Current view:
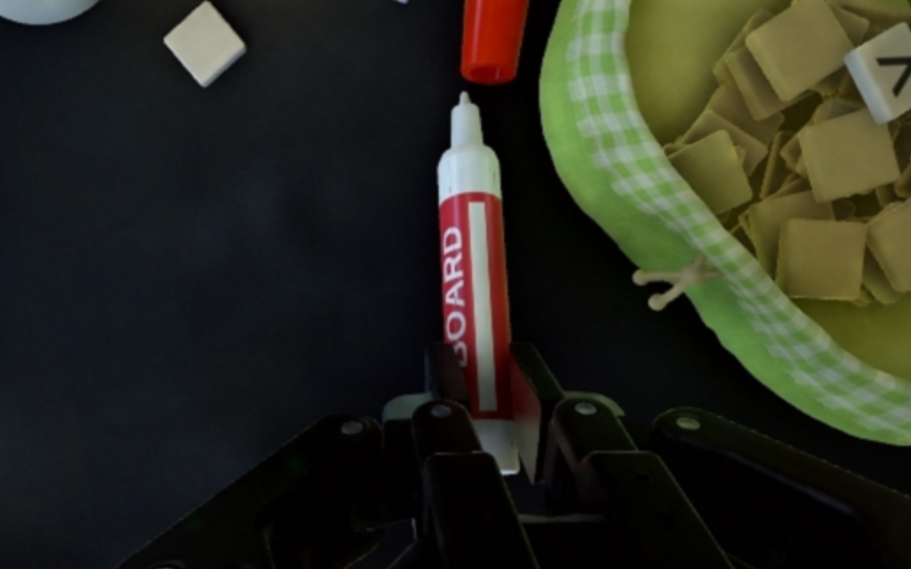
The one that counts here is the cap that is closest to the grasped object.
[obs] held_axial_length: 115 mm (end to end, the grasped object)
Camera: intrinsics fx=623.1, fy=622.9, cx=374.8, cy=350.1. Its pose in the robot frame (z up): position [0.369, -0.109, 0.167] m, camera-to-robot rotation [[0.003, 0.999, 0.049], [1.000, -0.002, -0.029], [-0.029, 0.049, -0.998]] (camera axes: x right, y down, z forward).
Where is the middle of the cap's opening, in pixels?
(488, 73)
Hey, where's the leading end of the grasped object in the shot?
(464, 93)
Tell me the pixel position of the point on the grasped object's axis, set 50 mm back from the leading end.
(472, 244)
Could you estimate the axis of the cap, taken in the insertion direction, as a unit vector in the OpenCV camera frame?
[0.11, -0.99, -0.05]
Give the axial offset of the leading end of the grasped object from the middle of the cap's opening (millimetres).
4.5 mm
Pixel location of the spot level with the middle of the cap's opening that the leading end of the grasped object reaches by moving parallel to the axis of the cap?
(465, 78)
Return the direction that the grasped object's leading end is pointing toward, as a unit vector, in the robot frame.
[-0.96, -0.02, -0.29]
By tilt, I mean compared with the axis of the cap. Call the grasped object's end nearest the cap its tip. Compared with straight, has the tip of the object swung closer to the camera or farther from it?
farther
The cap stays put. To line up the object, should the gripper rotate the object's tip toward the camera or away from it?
Rotate the tip 16° toward the camera.
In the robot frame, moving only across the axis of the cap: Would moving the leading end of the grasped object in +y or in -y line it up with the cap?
+y
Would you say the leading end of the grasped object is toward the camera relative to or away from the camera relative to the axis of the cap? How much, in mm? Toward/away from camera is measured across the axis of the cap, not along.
Away, 4.3 mm
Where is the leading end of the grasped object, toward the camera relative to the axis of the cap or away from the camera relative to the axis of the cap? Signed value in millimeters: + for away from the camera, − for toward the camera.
4.3
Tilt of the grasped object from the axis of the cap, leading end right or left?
Left
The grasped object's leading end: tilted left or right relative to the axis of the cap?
Left
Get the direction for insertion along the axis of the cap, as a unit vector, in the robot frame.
[-0.99, 0.11, 0.00]
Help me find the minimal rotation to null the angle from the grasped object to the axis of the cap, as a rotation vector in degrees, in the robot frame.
[2, 17, -7]
